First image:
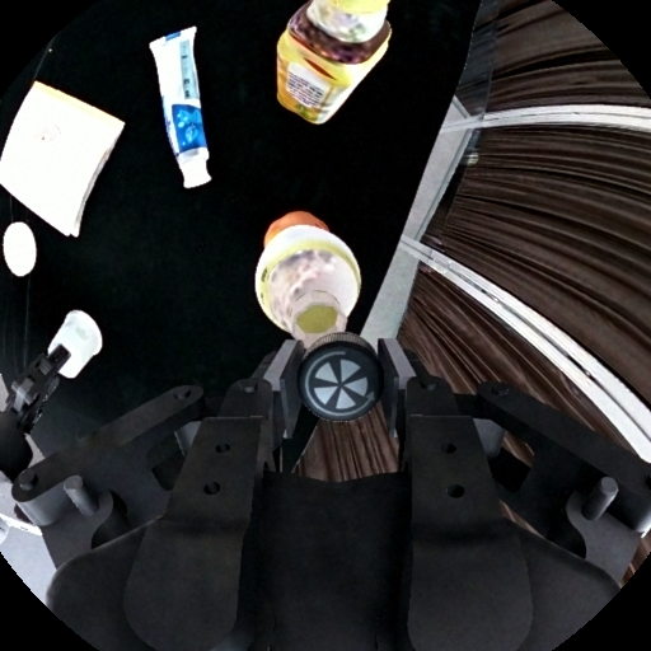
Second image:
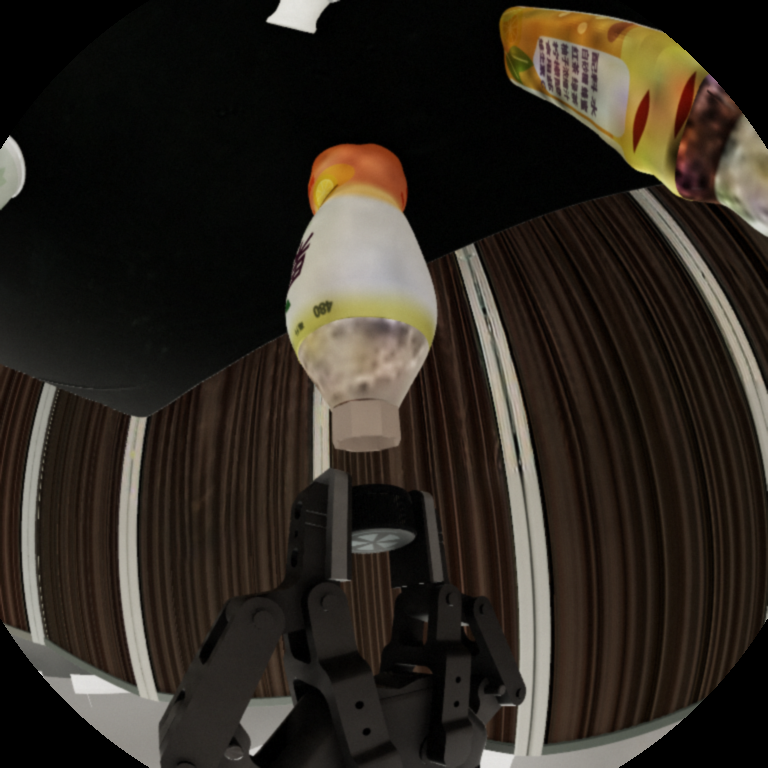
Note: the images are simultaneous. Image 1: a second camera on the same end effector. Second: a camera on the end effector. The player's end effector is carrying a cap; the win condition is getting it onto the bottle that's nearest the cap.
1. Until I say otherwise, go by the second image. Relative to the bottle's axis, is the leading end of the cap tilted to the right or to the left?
left
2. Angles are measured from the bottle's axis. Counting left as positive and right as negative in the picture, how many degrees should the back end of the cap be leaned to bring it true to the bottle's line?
2°
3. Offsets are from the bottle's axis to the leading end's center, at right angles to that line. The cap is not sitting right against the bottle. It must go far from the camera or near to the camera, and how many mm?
Near to the camera, by 10 mm.
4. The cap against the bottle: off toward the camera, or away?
away
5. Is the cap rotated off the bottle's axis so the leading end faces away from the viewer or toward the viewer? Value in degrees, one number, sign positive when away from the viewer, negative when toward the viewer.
+22
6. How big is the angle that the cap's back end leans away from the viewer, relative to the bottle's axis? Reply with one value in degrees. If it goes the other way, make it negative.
-22
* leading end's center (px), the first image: [340, 369]
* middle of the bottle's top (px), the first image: [319, 327]
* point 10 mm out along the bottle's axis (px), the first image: [322, 339]
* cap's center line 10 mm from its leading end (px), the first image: [340, 378]
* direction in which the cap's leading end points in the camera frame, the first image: [0.06, -0.18, 0.98]
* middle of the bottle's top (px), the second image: [366, 444]
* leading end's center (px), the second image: [369, 503]
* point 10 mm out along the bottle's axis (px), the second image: [368, 471]
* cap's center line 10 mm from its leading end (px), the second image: [371, 527]
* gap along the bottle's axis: 0.021 m
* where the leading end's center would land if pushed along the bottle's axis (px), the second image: [366, 450]
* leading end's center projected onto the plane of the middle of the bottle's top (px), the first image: [332, 342]
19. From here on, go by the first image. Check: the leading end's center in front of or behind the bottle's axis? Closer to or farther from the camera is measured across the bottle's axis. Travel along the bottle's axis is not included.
behind
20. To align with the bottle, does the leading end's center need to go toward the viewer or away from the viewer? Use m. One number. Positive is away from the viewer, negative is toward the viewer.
-0.010
